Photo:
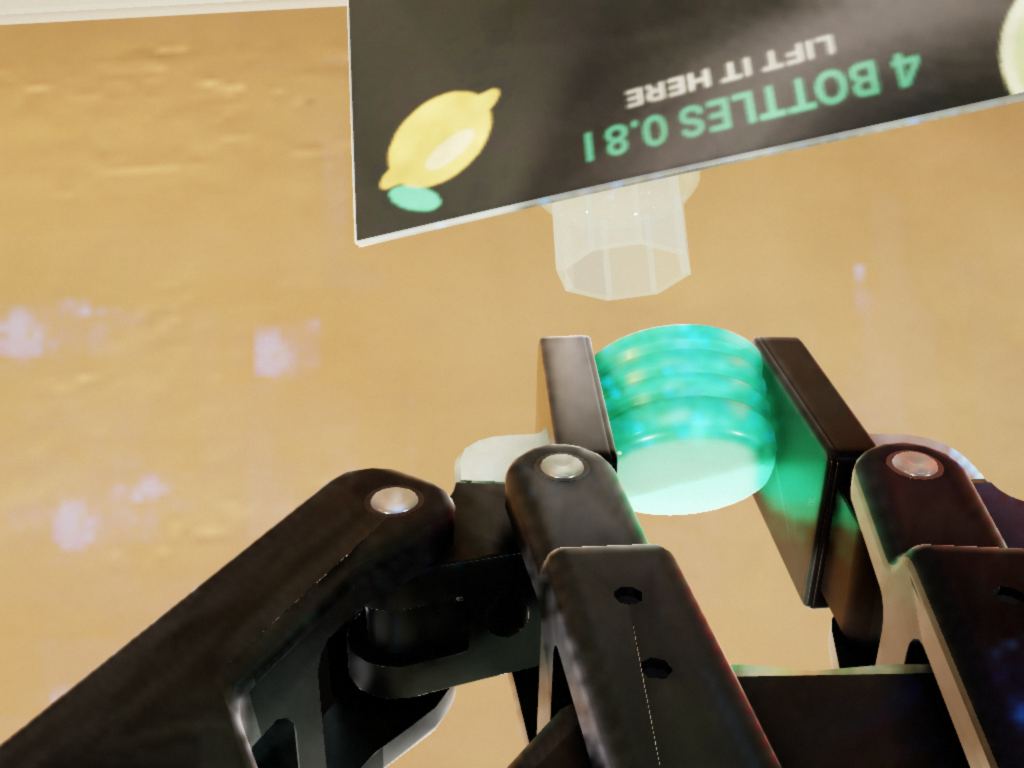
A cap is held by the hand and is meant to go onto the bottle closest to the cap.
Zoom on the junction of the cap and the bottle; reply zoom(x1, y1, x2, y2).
zoom(500, 140, 910, 550)
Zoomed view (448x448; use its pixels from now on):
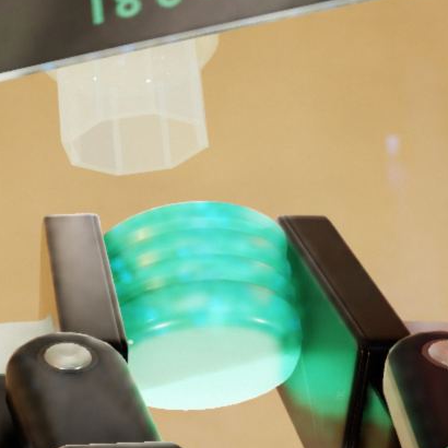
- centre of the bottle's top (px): [135, 143]
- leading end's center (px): [187, 253]
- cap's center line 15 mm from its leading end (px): [199, 356]
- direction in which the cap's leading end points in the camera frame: [-0.03, -0.85, 0.53]
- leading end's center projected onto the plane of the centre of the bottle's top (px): [175, 134]
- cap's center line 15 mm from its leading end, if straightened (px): [198, 364]
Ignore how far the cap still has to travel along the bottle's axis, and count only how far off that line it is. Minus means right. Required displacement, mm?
5 mm
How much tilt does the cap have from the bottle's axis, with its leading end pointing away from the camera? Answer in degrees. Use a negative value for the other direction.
+11
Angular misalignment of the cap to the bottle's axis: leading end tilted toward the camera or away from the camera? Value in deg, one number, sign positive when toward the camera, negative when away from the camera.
-11
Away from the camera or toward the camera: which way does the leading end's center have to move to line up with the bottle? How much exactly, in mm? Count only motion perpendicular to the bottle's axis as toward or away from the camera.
away, 2 mm
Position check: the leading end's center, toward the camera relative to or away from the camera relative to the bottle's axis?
toward
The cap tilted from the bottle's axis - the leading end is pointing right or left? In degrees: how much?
left, 1 degree
